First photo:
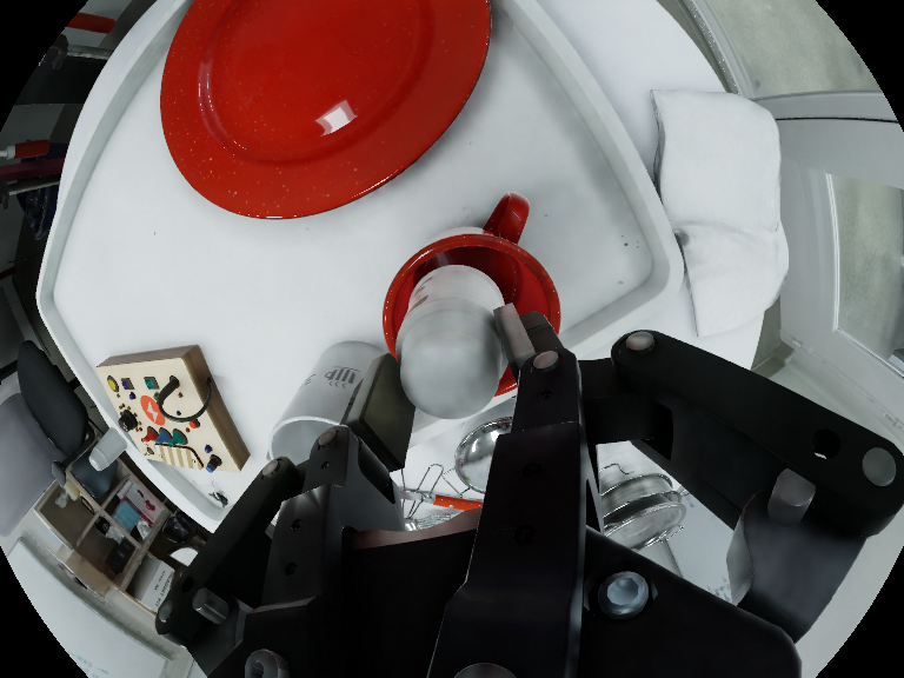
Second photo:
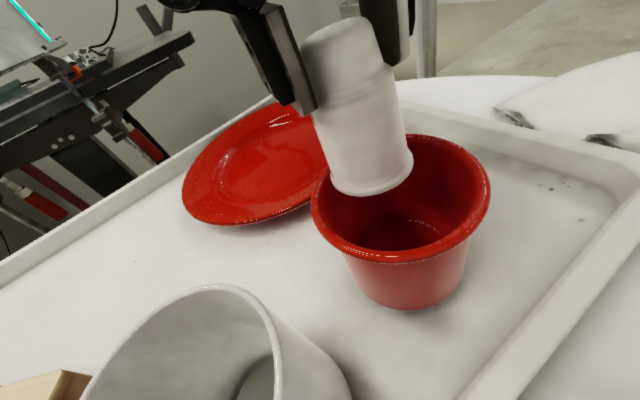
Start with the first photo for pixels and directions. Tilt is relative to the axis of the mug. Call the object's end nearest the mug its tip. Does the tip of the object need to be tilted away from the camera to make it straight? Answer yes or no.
no
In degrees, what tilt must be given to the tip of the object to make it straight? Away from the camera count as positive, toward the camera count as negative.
-4°
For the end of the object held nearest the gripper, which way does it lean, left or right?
left
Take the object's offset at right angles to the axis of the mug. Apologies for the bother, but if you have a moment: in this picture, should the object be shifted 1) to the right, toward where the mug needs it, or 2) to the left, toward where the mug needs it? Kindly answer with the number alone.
1
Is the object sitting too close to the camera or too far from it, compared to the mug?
Too close
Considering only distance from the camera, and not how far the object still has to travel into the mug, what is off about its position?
It is too close to the camera
